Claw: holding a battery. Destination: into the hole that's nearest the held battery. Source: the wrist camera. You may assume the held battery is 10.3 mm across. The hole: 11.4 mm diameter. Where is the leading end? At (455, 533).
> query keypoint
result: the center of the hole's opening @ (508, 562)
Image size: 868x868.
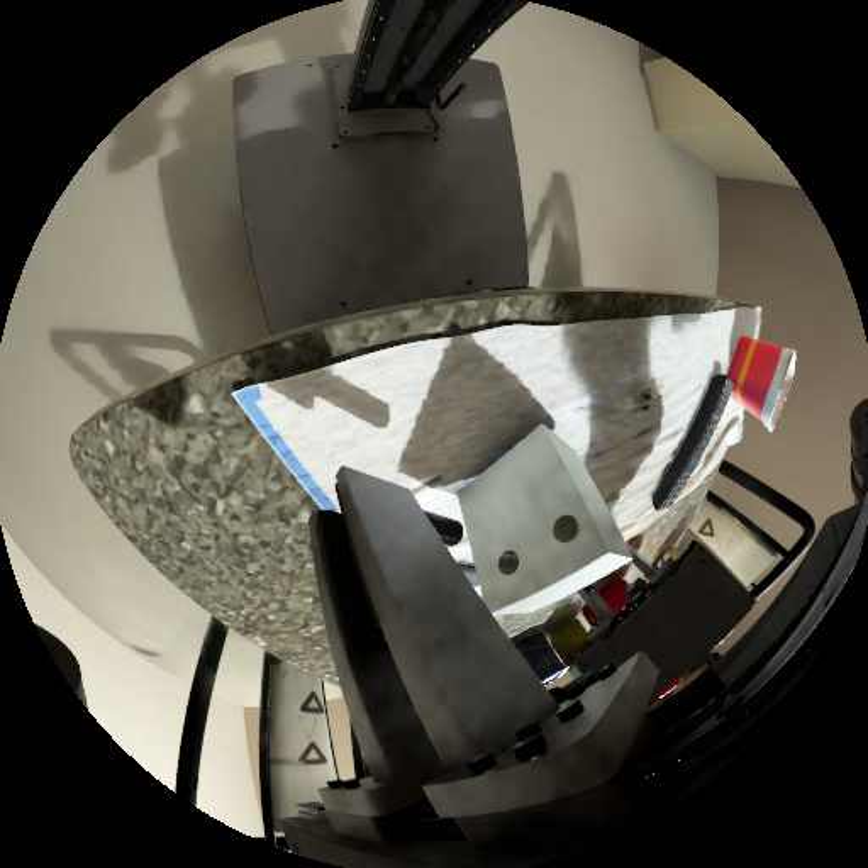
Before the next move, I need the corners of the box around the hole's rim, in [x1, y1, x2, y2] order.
[498, 550, 518, 575]
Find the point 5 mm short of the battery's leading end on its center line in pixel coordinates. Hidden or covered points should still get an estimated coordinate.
(445, 531)
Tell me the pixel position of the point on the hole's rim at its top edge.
(511, 550)
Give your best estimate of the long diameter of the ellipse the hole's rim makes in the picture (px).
25 px
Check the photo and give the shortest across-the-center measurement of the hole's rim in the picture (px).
20 px
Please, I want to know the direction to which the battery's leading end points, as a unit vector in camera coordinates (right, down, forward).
[0.75, 0.40, 0.53]
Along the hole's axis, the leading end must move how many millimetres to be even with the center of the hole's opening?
31.3 mm
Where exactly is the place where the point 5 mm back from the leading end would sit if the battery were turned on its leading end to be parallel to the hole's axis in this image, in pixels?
(445, 531)
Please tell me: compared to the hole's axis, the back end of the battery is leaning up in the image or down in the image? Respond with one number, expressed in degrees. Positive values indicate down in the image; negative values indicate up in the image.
-1
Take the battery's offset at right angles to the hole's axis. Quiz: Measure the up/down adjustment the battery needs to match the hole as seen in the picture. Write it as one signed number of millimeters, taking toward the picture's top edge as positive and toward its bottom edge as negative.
-7.4 mm
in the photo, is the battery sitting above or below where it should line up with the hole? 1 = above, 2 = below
1
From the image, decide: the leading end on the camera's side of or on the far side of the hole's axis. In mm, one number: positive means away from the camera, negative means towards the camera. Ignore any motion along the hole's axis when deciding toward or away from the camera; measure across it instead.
4.4
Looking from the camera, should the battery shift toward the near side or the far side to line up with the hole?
Near side
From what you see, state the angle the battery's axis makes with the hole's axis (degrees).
1°
